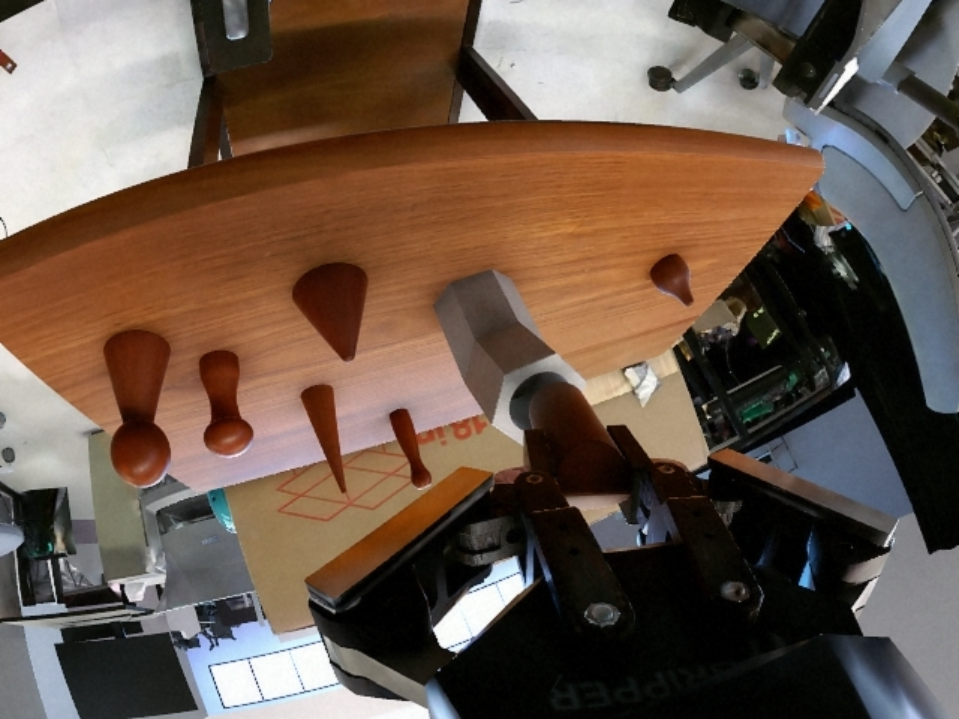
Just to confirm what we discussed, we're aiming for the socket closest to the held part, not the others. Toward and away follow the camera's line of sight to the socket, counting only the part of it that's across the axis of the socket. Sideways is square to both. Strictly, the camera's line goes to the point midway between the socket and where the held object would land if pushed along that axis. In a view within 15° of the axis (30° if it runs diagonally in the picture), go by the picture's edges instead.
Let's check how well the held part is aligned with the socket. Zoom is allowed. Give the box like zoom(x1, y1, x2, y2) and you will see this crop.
zoom(440, 320, 720, 600)
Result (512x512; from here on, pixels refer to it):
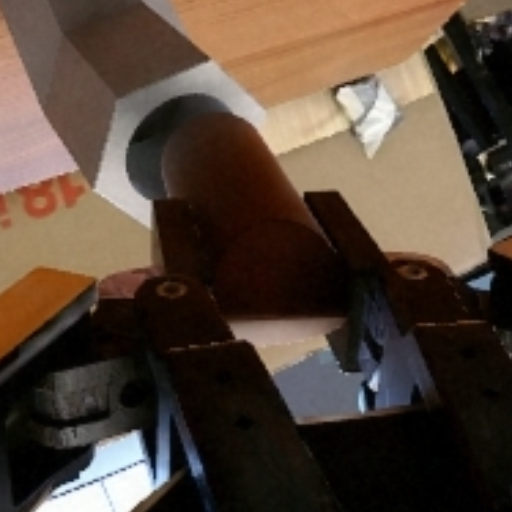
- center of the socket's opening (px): (183, 150)
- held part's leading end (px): (214, 162)
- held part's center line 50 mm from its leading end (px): (253, 252)
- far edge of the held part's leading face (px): (245, 200)
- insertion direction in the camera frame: [-0.31, -0.39, 0.87]
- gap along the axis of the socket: 11 mm
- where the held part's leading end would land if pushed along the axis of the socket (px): (194, 141)
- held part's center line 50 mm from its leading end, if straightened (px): (321, 278)
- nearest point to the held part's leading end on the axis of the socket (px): (202, 171)

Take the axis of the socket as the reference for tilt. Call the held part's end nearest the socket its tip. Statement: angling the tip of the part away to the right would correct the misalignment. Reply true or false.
false

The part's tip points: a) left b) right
b

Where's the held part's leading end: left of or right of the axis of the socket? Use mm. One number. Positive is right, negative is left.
4

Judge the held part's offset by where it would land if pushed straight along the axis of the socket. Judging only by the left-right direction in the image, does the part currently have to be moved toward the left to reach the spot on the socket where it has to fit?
Yes

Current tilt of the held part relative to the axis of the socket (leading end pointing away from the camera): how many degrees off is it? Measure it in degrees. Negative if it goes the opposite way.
20

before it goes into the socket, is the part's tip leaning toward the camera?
no
